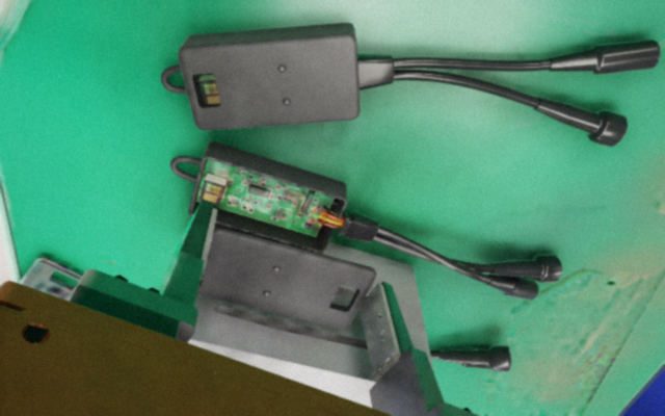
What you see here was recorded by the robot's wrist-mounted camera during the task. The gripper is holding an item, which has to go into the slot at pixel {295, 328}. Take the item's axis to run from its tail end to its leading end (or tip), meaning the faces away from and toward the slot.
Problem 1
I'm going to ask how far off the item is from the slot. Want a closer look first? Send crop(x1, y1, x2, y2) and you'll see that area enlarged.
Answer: crop(130, 56, 490, 416)
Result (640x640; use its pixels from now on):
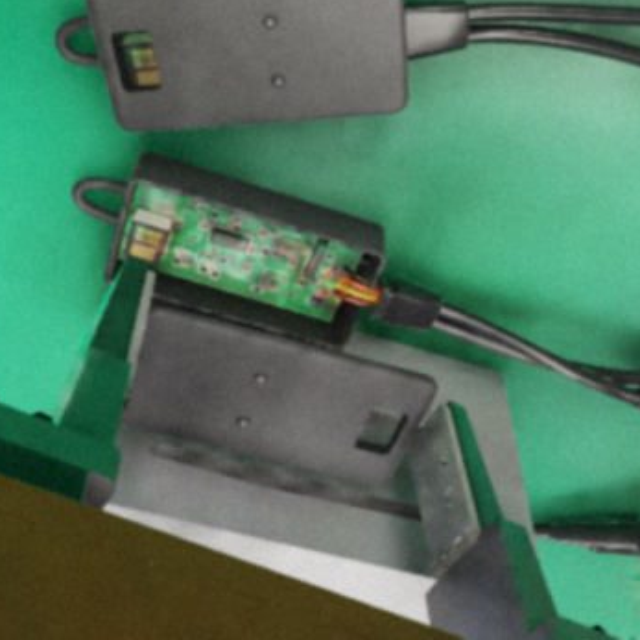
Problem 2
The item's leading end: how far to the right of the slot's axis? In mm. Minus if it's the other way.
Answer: -12.1
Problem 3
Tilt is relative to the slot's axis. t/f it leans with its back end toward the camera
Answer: false
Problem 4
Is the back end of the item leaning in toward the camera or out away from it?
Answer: away
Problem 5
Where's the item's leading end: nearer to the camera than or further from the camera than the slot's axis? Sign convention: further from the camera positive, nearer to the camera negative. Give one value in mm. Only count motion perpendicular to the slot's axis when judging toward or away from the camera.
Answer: +0.3
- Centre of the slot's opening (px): [294, 485]
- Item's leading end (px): [251, 455]
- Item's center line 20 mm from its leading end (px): [277, 393]
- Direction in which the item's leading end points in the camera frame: [-0.35, 0.79, 0.51]
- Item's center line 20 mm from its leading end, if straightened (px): [276, 396]
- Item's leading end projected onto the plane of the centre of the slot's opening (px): [247, 462]
